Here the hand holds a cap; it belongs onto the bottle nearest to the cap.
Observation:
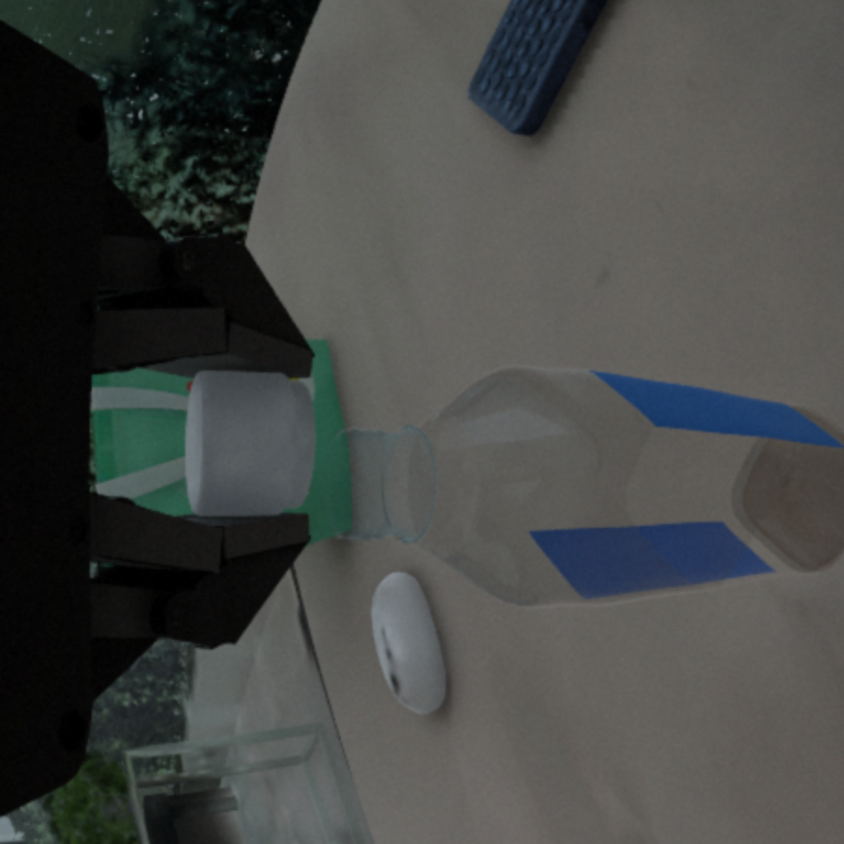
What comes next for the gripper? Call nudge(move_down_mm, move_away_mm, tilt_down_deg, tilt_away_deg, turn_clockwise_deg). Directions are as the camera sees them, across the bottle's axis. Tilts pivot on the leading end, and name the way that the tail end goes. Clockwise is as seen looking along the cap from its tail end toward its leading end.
nudge(9.1, -1.4, 0, -1, 0)

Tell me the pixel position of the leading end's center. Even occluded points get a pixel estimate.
(297, 444)

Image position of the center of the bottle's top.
(346, 484)

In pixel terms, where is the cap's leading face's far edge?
(281, 445)

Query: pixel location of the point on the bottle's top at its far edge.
(327, 482)

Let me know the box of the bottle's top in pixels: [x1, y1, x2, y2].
[327, 426, 368, 540]

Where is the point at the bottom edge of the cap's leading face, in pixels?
(296, 507)

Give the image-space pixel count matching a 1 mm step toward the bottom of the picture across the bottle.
4.3

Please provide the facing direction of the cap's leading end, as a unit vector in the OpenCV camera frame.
[0.78, -0.02, 0.63]

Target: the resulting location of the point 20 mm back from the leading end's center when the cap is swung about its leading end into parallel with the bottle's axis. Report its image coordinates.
(212, 442)

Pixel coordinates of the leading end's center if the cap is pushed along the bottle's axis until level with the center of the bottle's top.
(345, 445)
